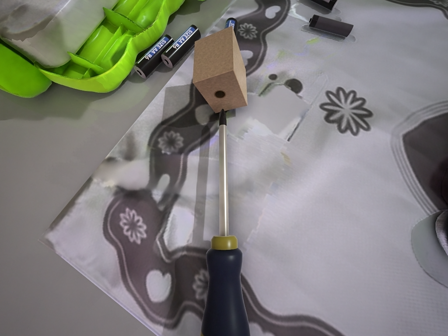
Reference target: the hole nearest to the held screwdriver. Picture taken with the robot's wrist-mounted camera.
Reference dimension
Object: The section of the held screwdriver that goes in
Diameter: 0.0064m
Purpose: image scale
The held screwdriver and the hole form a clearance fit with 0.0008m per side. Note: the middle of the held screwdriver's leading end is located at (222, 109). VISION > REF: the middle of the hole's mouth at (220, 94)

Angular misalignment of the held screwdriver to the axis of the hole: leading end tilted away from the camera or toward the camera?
Away
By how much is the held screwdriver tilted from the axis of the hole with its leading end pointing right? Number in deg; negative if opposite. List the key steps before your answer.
Leading end at (222, 109)
50 mm back along its center line: (223, 165)
If it were straight, that would be at (223, 166)
The difference has a component of 0.2 px right
At about 1.32 px/mm, that's 0.2 / 1.32 = 0.2 mm
Its back end leans asin(0.2 / 50) = 0° that way
Answer: 0
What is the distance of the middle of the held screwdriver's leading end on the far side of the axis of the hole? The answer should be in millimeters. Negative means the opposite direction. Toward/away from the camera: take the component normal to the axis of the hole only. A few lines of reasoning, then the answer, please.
Leading end at (222, 109), hole at (220, 94)
Gap along the axis ≈ 7.4 mm
Pushed straight in, it lands at (222, 101)
Its miss has a component of 7.2 px away from the camera
Scale that way ≈ 0.82 px/mm
Offset = 7.2 / 0.82 = 8.8 mm
Answer: 8.8
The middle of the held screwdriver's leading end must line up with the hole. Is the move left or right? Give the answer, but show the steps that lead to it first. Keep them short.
Leading end at (222, 109), hole at (220, 94)
Gap along the axis ≈ 7.4 mm
Pushed straight in, it lands at (222, 101)
Its miss has a component of 2.6 px right
Scale that way ≈ 1.2 px/mm
Offset = 2.6 / 1.2 = 2.2 mm
Answer: Left
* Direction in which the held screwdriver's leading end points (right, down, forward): [-0.01, -0.95, 0.31]
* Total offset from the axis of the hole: 9.1 mm
